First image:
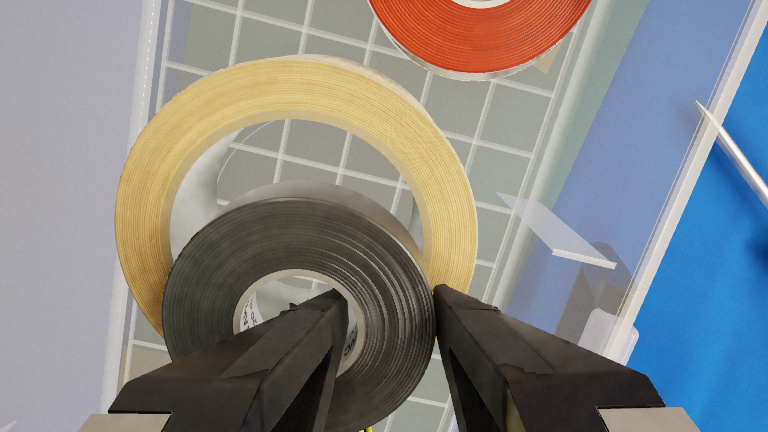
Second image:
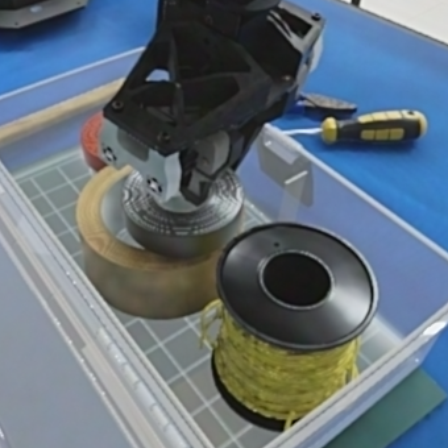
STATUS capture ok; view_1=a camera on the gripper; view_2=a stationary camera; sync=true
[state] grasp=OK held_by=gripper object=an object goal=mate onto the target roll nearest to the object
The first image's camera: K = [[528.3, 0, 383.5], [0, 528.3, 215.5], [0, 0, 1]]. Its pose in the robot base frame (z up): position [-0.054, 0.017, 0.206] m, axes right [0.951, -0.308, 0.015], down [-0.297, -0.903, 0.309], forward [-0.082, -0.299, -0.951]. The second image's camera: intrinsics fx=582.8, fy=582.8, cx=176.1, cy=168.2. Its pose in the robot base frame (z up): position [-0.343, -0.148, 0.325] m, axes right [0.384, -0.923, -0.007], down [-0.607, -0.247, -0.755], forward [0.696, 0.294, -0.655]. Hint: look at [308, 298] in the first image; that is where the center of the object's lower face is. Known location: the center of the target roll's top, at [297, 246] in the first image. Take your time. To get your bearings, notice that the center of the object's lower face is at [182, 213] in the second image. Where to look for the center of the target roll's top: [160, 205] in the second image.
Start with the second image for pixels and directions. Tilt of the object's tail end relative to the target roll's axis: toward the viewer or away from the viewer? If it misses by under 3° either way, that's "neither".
neither

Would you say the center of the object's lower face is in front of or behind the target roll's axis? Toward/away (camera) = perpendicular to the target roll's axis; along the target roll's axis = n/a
in front
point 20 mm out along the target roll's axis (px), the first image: [287, 273]
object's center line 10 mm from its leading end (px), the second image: [182, 201]
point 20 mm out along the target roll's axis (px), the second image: [159, 182]
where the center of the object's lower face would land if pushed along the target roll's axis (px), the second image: [182, 214]
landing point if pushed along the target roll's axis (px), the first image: [308, 296]

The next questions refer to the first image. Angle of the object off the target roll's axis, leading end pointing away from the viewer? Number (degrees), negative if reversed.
0
